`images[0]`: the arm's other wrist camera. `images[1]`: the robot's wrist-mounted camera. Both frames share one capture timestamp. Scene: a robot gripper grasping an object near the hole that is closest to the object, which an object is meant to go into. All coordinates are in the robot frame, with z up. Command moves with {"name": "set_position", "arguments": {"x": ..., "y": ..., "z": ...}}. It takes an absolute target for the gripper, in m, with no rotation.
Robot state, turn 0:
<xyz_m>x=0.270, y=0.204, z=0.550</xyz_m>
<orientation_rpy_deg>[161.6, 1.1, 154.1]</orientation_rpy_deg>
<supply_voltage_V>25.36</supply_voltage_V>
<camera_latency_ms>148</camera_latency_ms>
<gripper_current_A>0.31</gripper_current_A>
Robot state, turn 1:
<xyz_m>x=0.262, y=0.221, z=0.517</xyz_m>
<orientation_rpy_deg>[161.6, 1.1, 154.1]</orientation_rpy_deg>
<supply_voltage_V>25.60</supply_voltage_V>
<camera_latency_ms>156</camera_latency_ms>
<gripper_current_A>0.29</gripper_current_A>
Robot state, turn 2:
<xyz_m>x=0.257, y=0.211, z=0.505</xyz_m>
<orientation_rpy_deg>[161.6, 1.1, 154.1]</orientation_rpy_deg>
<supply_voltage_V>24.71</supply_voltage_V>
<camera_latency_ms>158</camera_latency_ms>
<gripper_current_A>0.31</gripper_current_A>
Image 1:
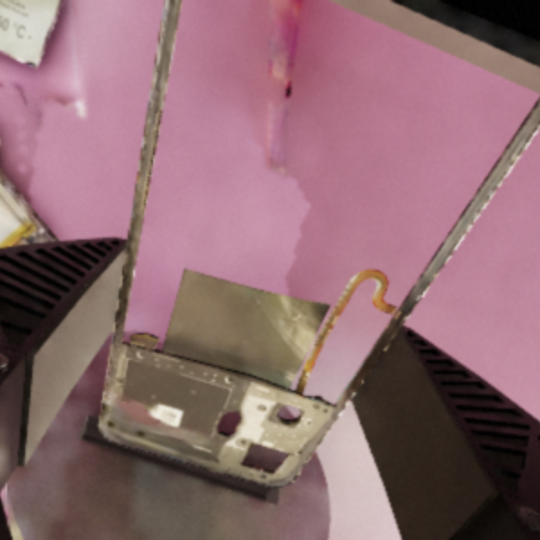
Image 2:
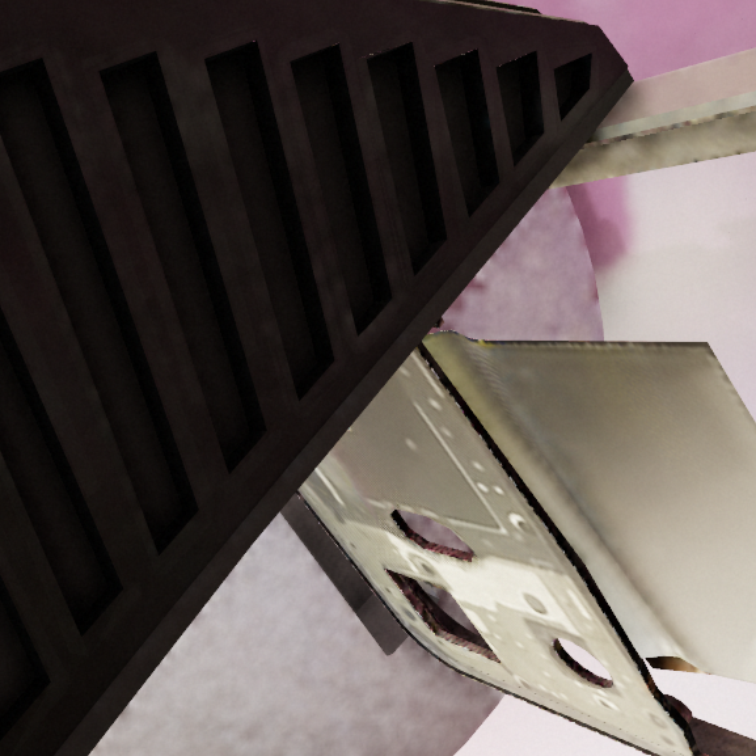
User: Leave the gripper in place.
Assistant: {"name": "set_position", "arguments": {"x": 0.257, "y": 0.211, "z": 0.505}}
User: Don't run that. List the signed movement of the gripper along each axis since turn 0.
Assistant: x=-0.013, y=0.007, z=-0.045
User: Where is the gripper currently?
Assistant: x=0.257, y=0.211, z=0.505
